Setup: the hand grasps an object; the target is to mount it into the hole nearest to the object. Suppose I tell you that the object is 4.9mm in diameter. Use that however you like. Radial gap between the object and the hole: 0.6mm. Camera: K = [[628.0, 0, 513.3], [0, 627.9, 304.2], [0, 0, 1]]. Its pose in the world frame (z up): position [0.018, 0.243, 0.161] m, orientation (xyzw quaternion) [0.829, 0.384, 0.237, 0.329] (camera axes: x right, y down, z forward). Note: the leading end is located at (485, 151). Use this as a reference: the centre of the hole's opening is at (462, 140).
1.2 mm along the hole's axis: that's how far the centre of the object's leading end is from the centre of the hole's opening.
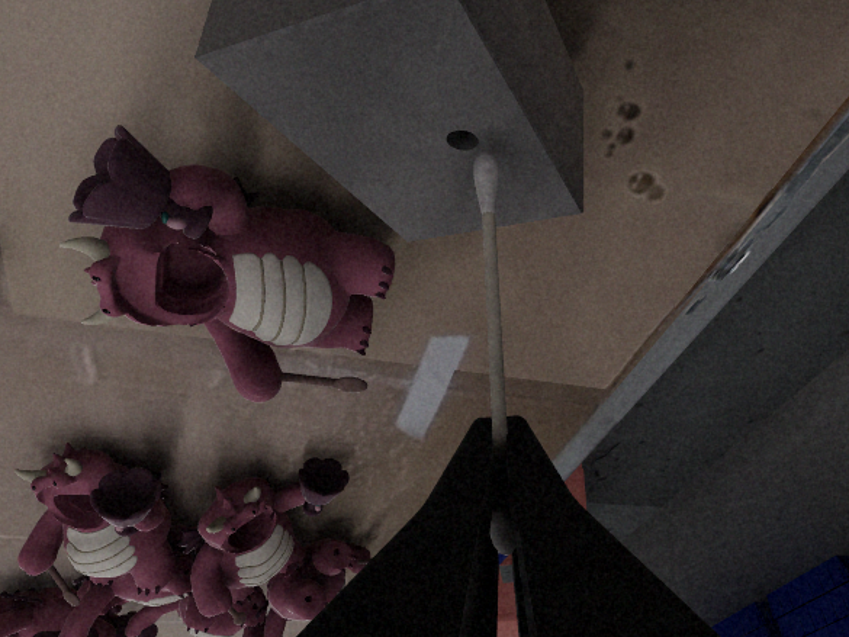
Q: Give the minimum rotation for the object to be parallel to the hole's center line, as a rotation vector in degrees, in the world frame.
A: [4, -4, -2]

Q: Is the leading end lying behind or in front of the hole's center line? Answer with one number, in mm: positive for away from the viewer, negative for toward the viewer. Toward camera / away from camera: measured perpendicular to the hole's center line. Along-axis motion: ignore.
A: 1.1

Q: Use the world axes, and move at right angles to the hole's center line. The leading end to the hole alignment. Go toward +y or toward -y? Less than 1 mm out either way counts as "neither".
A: -y

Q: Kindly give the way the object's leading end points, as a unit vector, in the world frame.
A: [-0.26, 0.28, -0.93]

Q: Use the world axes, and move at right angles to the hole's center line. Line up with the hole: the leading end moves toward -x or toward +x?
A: -x

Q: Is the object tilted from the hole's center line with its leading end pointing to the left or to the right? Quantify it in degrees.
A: Left, 6.0°
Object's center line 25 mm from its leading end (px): (491, 268)
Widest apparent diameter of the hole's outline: 33 px
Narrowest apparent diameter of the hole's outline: 20 px
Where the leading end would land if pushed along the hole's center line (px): (485, 146)
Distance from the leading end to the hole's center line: 4.7 mm
